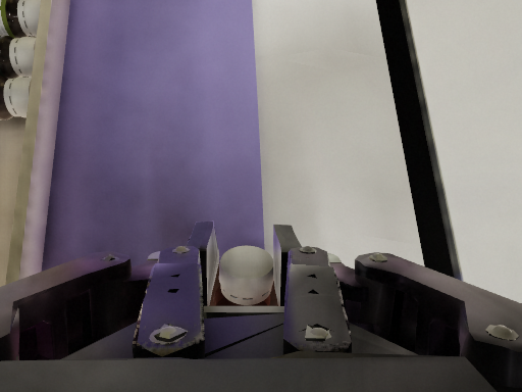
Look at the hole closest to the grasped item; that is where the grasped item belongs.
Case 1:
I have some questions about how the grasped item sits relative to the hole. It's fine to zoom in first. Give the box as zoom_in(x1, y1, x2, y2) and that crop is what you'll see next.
zoom_in(180, 220, 300, 340)
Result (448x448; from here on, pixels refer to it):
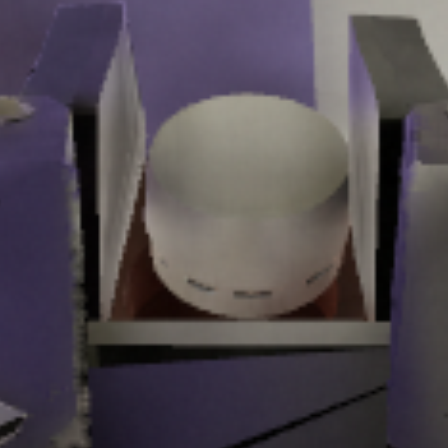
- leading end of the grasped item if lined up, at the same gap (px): (231, 272)
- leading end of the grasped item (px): (247, 250)
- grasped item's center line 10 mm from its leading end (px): (249, 178)
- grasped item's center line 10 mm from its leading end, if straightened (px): (248, 180)
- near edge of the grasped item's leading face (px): (245, 319)
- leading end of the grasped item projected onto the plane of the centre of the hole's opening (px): (246, 268)
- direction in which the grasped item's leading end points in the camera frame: [-0.04, 0.86, 0.51]
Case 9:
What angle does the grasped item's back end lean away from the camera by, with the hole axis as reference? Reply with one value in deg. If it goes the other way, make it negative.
1
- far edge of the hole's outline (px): (233, 216)
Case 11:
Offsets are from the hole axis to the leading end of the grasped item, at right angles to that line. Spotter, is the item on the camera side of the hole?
No
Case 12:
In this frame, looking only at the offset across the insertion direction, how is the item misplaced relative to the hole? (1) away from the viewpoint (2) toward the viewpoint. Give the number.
1
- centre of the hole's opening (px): (231, 290)
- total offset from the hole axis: 3.7 mm
